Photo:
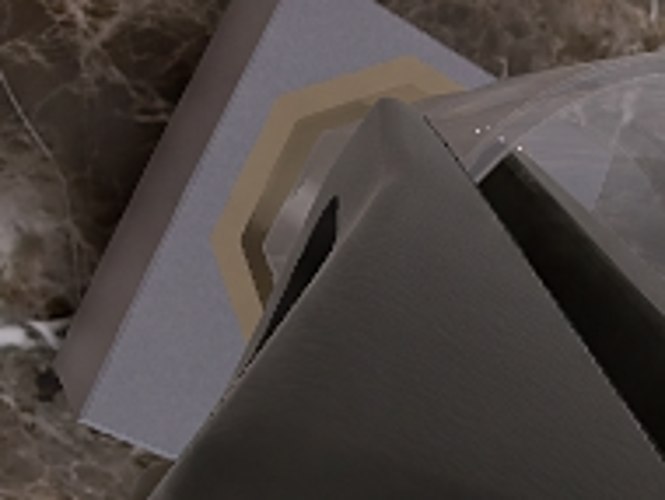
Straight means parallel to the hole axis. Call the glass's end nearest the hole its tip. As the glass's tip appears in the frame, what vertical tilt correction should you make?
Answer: Tip tilted down
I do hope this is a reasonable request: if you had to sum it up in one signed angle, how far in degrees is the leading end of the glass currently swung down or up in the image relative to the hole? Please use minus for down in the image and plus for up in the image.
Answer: +9°
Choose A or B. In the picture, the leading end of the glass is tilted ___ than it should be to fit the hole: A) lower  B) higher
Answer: B
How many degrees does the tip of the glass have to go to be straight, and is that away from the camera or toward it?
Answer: 6°, toward the camera
